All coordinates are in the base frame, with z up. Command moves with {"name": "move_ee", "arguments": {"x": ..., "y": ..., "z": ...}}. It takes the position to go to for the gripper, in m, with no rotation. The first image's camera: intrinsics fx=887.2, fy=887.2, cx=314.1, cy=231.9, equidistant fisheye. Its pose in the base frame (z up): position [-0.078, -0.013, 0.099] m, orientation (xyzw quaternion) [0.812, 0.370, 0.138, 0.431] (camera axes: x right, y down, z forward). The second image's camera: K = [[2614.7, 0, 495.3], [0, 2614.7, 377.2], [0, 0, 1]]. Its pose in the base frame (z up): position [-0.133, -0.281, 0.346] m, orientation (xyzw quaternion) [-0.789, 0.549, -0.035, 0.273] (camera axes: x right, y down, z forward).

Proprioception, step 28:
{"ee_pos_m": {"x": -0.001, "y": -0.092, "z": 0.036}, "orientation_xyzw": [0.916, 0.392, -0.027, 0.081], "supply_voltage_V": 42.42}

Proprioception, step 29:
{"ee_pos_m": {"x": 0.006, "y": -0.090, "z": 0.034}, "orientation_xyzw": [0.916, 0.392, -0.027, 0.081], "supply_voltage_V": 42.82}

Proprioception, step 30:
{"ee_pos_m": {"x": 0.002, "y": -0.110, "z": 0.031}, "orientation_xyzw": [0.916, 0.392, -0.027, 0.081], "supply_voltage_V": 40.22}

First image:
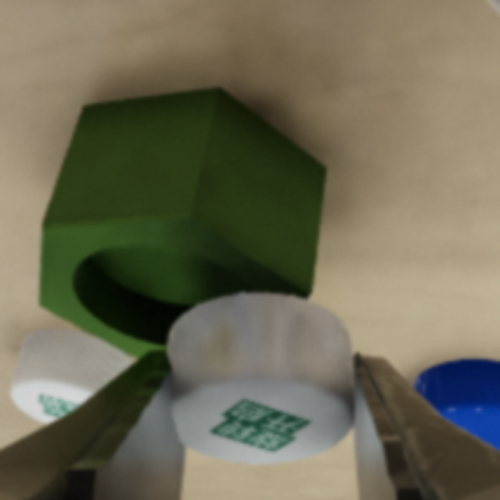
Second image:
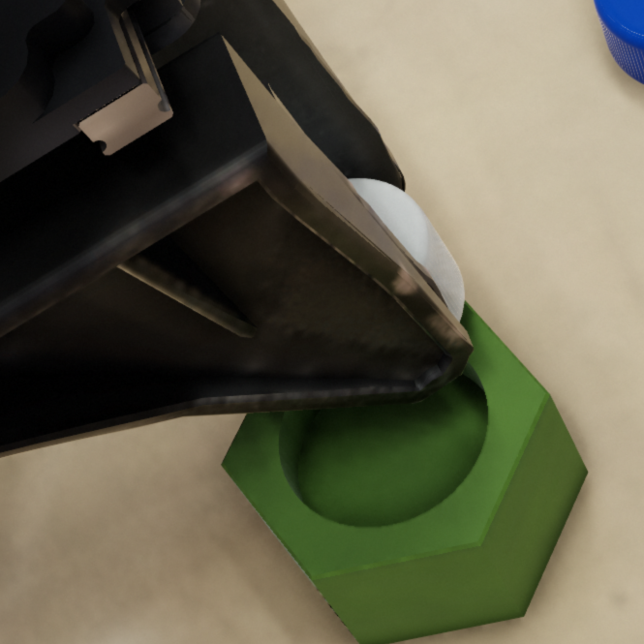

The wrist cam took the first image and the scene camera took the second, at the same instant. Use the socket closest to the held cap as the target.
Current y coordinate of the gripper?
-0.110
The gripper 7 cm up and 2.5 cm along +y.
{"name": "move_ee", "arguments": {"x": 0.002, "y": -0.085, "z": 0.101}}
